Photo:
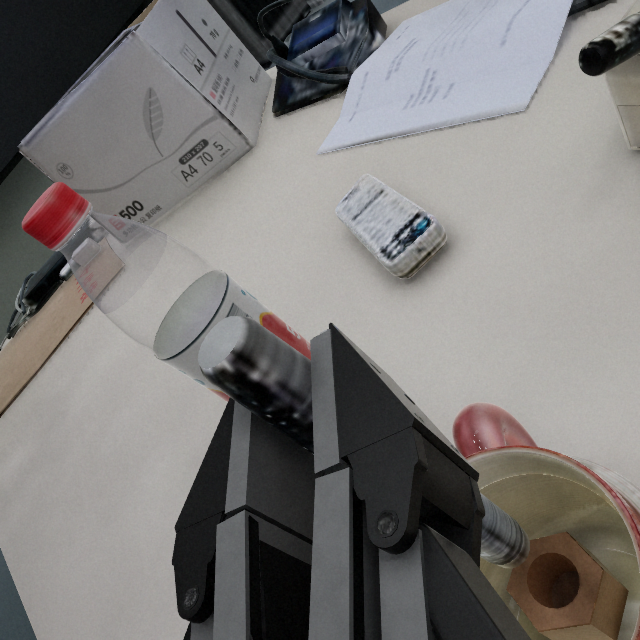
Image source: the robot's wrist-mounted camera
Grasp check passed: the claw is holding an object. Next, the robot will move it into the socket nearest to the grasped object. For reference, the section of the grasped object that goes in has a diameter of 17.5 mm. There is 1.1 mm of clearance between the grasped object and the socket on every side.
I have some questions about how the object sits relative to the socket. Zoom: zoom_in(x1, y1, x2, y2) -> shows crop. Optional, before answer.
zoom_in(470, 470, 620, 620)
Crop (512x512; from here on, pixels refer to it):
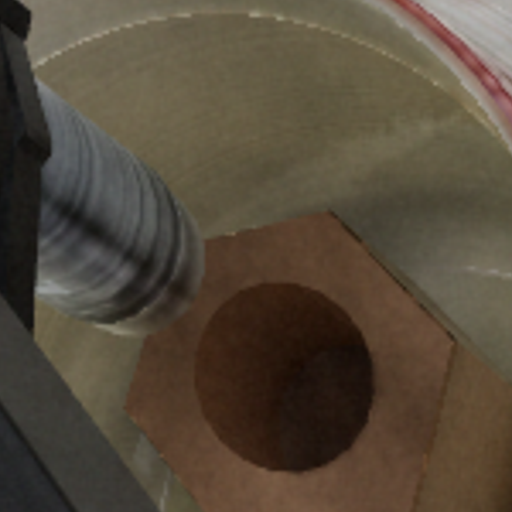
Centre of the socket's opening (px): (281, 374)
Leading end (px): (138, 262)
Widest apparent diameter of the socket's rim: 192 px
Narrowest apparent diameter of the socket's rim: 176 px
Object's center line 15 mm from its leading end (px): (75, 217)
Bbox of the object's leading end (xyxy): [71, 189, 209, 337]
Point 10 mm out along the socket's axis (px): (242, 346)
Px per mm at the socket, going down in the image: 9.8
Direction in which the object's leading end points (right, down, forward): [0.62, 0.53, 0.57]
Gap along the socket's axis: 22.9 mm
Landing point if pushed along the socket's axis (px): (231, 329)
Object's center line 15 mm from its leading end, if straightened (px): (71, 213)
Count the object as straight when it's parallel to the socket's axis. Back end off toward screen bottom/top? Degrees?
Toward screen bottom, 2°
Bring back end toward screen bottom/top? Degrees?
Toward screen top, 2°
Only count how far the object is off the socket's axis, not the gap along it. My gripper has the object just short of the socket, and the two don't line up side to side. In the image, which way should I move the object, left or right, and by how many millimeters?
Right, 4.1 mm
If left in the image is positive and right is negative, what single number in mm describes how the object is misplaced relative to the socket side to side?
+4.1 mm
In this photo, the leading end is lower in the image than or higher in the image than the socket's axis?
Higher
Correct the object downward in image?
Yes
